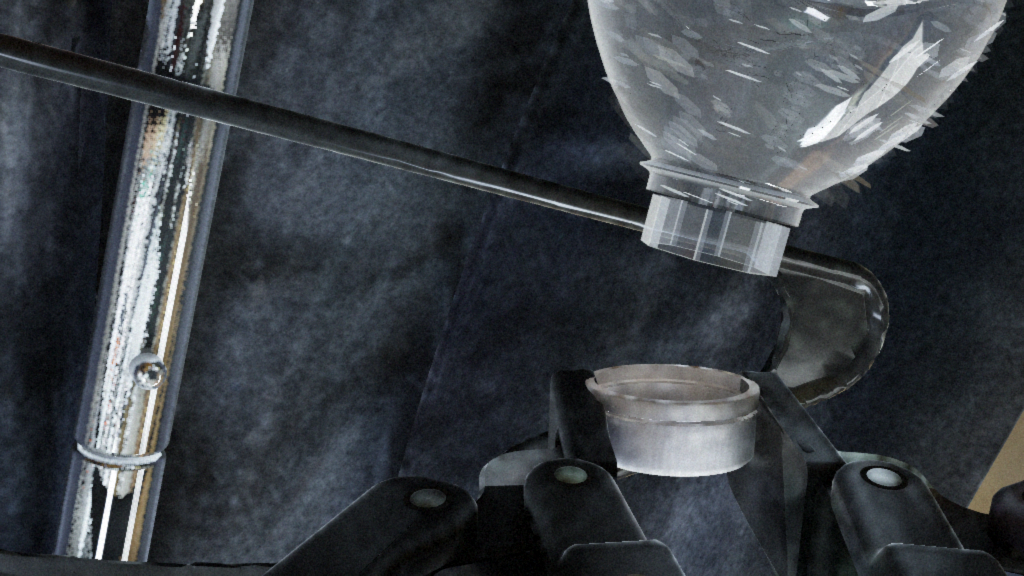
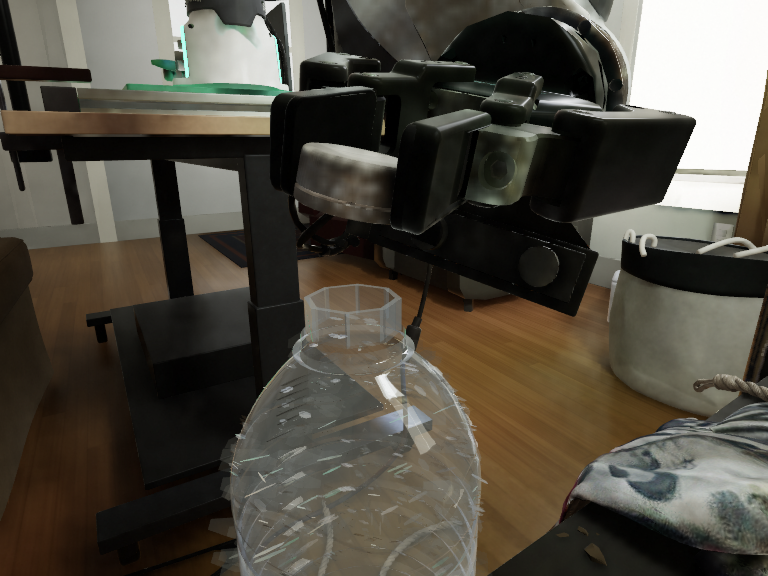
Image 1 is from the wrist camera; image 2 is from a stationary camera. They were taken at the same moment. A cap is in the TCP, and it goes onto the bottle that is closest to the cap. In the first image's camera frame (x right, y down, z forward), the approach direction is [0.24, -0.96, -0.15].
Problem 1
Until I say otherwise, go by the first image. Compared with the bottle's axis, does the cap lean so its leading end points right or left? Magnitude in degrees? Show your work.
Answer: Leading end at (670, 381)
10 mm back along its center line: (668, 440)
If it were straight, that would be at (655, 438)
The difference has a component of 13.7 px right
At about 6.13 px/mm, that's 13.7 / 6.13 = 2.2 mm
Its tail end leans asin(2.2 / 10) = 13° that way, so its leading end points left
Answer: Left, 13 degrees
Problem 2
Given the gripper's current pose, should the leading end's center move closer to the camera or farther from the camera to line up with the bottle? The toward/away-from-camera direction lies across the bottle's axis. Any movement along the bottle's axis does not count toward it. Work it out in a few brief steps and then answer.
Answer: The first image: leading end at (670, 381), bottle at (707, 258)
The second image: leading end at (354, 206), bottle at (352, 297)
Let g be the gap along the axis, d the offset away from the first image's camera, and s the offset to the right in the first image
s ≈ -0.3 mm
In the first image it looks 21.1 mm out along the axis: 1.0 g - 0.07 d = 21.1
In the second image it looks 1.1 mm across the axis (right is positive): -0.27 d + 0.96 s = 1.1
Solving: g = 20.7 mm, d = -5.1 mm
Answer: Farther
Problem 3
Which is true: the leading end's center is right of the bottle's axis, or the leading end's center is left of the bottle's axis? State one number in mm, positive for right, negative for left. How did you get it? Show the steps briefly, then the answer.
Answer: Leading end at (670, 381), bottle at (707, 258)
Gap along the axis ≈ 20.8 mm
Pushed straight on, it lands at (704, 259)
Its miss has a component of 2.1 px left
Scale that way ≈ 6.21 px/mm
Offset = 2.1 / 6.21 = 0.3 mm
Answer: -0.3
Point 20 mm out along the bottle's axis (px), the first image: (675, 371)
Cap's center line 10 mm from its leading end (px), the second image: (362, 163)
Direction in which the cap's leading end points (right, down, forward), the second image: [-0.21, 0.91, 0.35]
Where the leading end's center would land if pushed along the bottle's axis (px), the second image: (356, 291)
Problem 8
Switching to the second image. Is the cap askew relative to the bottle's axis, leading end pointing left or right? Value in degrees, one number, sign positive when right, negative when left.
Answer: -12
